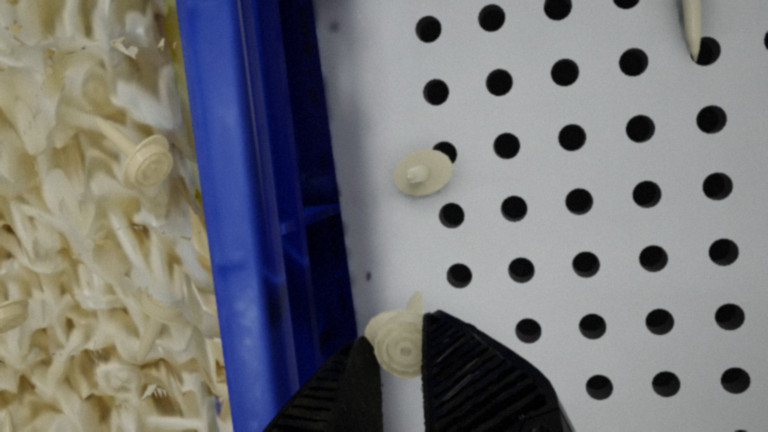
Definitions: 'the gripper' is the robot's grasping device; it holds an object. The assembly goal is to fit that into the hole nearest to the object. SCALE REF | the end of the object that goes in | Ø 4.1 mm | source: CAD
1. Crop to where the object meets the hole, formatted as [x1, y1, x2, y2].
[360, 200, 520, 360]
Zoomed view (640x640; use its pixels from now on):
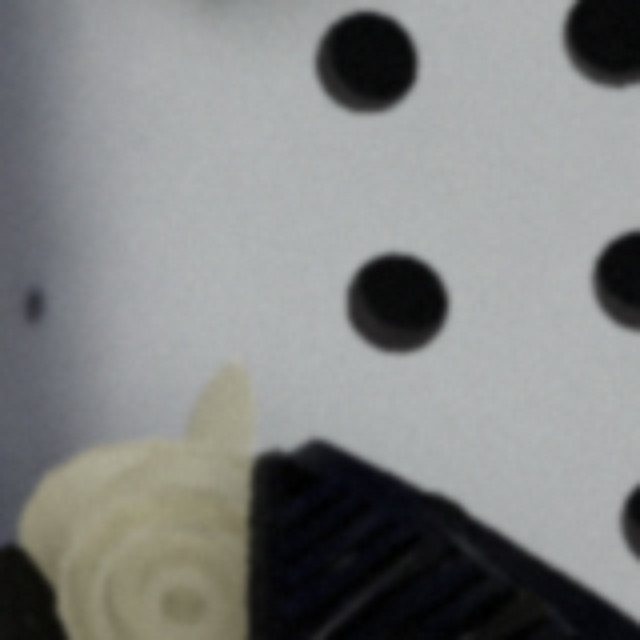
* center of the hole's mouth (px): (397, 303)
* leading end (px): (237, 354)
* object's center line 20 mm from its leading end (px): (212, 472)
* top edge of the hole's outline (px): (397, 253)
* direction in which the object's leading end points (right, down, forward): [0.14, -0.32, 0.94]
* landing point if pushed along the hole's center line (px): (338, 220)
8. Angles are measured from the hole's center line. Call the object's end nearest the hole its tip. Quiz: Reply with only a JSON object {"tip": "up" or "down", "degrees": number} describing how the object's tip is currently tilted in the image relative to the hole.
{"tip": "up", "degrees": 12}
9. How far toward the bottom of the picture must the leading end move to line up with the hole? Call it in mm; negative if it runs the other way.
8.2
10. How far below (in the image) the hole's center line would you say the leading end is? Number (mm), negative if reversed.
-8.2
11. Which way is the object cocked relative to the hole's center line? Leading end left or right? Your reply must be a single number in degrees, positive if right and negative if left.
-4
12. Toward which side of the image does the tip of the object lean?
Left
